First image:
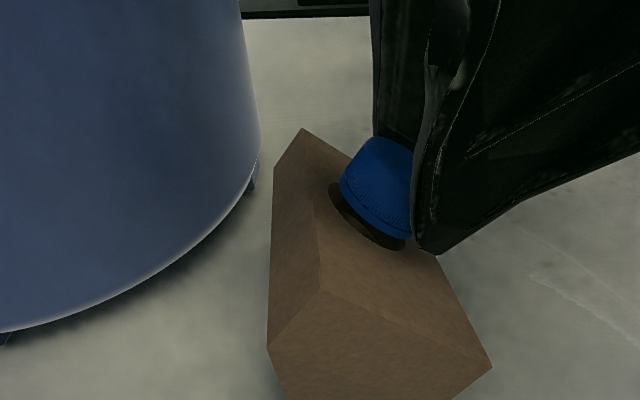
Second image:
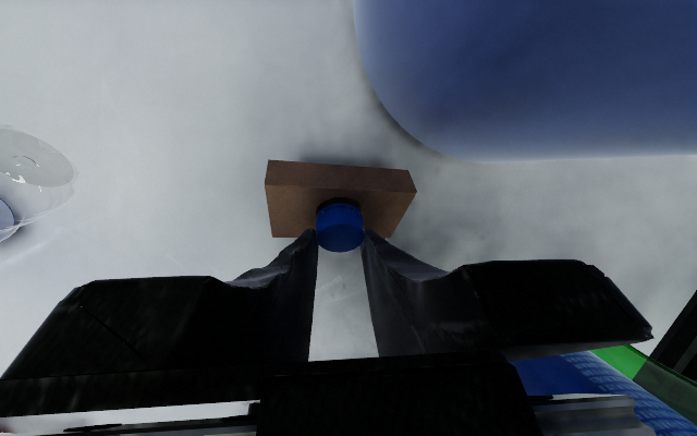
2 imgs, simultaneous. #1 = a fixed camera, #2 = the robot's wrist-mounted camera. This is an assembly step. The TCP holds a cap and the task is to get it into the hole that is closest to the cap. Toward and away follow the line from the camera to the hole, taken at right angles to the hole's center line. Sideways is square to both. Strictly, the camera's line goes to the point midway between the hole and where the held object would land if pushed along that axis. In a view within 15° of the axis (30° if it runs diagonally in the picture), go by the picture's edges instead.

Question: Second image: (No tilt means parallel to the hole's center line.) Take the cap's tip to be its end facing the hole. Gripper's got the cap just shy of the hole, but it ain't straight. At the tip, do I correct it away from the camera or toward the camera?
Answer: Toward
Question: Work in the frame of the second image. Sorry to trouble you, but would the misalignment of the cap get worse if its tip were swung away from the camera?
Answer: Yes
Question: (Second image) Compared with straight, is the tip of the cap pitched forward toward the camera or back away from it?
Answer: The tip is pitched back away from the camera.
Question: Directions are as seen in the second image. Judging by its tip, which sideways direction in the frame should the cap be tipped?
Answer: Left
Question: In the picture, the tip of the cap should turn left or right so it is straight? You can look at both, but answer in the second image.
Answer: left
